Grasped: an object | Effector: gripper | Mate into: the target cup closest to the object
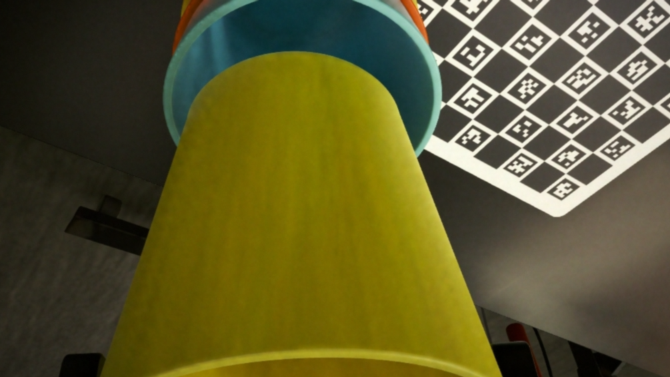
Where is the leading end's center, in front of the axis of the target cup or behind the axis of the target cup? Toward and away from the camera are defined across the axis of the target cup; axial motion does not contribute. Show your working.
Leading end at (294, 133), target cup at (304, 115)
Gap along the axis ≈ 6.8 mm
Pushed straight in, it lands at (294, 117)
Its miss has a component of 1.9 px away from the viewer
Scale that way ≈ 2.8 px/mm
Offset = 1.9 / 2.8 = 0.7 mm
So: behind
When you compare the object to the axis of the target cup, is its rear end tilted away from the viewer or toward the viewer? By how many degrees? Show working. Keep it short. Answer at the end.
Leading end at (294, 133)
50 mm back along its center line: (299, 294)
If it were straight, that would be at (301, 282)
The difference has a component of 12.6 px away from the viewer
At about 2.66 px/mm, that's 12.6 / 2.66 = 4.7 mm
Its rear end leans asin(4.7 / 50) = 5° that way, so its leading end points toward the viewer
So: 5° away
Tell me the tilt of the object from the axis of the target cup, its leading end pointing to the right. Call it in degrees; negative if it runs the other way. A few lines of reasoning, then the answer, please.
Leading end at (294, 133)
50 mm back along its center line: (299, 294)
If it were straight, that would be at (301, 282)
The difference has a component of 2.9 px to the left
At about 4.58 px/mm, that's 2.9 / 4.58 = 0.6 mm
Its rear end leans asin(0.6 / 50) = 1° that way, so its leading end points to the right
So: 1
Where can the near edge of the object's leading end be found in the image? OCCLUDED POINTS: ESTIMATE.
(289, 47)
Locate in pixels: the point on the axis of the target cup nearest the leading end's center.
(305, 130)
